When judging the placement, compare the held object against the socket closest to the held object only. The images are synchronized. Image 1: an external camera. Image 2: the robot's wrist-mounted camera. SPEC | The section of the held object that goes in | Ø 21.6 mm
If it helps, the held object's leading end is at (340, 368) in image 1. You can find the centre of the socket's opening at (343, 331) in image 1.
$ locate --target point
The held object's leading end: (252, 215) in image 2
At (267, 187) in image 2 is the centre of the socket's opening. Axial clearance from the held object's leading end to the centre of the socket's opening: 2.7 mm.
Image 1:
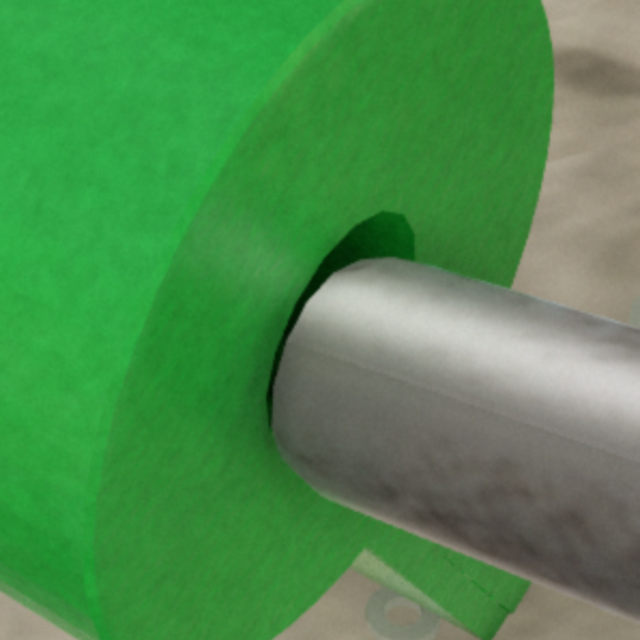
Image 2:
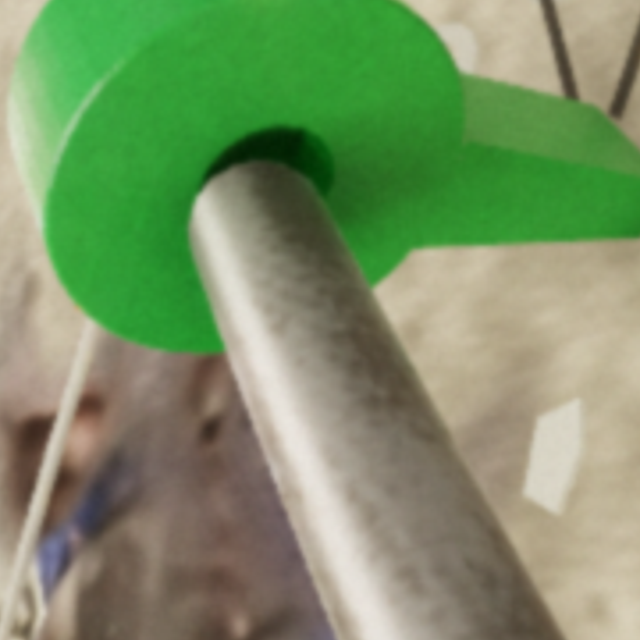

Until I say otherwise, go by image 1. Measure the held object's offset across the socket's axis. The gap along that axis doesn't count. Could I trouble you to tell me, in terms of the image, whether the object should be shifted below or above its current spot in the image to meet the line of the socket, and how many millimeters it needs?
Above, 3.1 mm

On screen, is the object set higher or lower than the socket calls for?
lower

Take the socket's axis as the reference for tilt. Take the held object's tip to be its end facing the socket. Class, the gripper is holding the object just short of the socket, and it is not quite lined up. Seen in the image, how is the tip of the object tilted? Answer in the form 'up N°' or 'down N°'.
down 6°

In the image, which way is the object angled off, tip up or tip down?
Tip down

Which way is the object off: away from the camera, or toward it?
toward

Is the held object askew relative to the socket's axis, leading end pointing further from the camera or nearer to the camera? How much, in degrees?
further, 7°

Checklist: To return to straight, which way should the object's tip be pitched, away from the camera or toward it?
The tip should be pitched 7° toward the camera.
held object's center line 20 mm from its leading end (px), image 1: (550, 442)
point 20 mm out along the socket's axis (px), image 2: (315, 266)
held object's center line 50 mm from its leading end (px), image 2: (348, 426)
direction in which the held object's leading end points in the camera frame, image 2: [-0.37, -0.59, 0.72]
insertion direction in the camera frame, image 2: [-0.46, -0.65, 0.60]
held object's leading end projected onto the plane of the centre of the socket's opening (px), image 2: (246, 205)
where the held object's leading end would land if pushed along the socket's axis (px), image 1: (314, 356)

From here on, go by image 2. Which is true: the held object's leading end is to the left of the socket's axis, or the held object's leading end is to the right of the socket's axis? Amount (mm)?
left, 4.3 mm

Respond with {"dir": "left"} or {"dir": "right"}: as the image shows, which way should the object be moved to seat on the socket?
{"dir": "right"}
